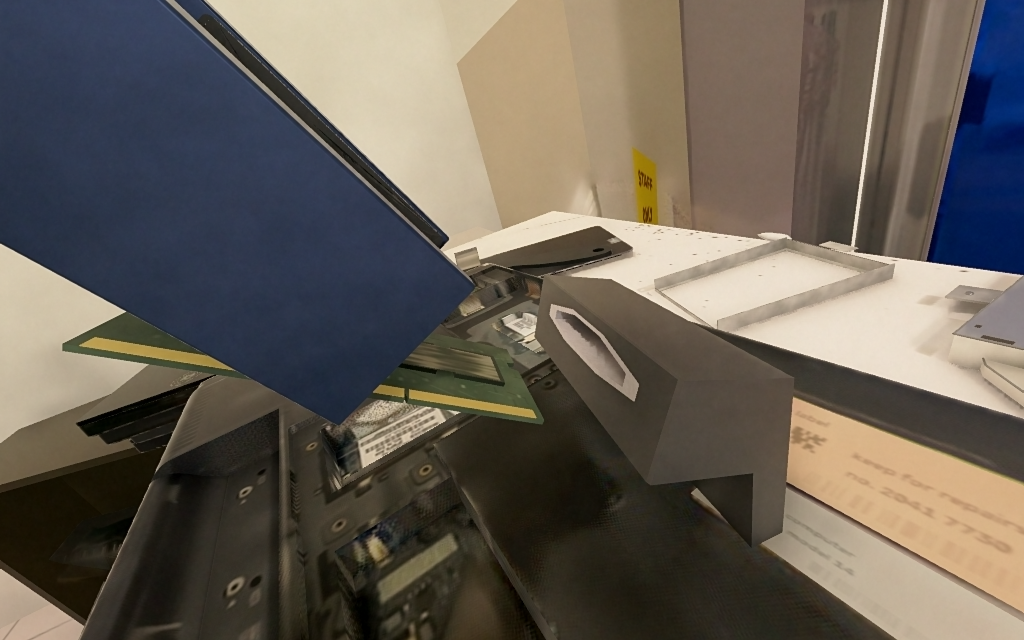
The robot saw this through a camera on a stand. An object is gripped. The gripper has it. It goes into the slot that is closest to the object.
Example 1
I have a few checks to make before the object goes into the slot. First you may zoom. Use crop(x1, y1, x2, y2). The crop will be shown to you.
crop(340, 200, 680, 540)
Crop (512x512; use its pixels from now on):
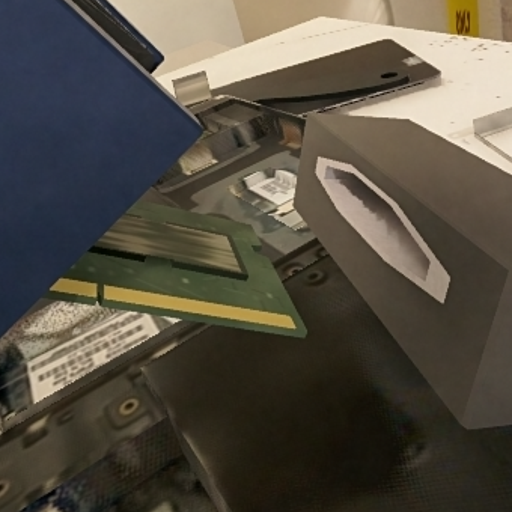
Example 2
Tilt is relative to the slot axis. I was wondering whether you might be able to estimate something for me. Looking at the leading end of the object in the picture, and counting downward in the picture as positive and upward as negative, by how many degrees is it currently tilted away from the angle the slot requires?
+11°
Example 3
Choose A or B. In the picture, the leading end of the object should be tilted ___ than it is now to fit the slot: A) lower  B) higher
B
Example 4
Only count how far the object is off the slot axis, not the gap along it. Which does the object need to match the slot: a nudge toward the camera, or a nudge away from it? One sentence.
It needs a nudge toward the camera.
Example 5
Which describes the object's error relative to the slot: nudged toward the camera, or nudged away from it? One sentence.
It's nudged away from the camera.
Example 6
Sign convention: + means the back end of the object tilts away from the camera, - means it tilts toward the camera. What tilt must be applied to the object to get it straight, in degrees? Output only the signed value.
+5
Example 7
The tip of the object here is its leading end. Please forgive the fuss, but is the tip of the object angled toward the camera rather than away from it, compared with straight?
No
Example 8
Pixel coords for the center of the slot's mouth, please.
(367, 210)
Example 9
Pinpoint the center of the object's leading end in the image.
(273, 272)
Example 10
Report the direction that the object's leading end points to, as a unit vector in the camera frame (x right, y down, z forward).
[0.91, 0.23, 0.34]
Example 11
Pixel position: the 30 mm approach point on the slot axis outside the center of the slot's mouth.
(153, 208)
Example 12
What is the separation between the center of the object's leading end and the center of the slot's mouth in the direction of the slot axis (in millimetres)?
12.7 mm
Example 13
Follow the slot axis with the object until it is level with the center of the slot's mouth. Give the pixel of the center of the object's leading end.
(355, 270)
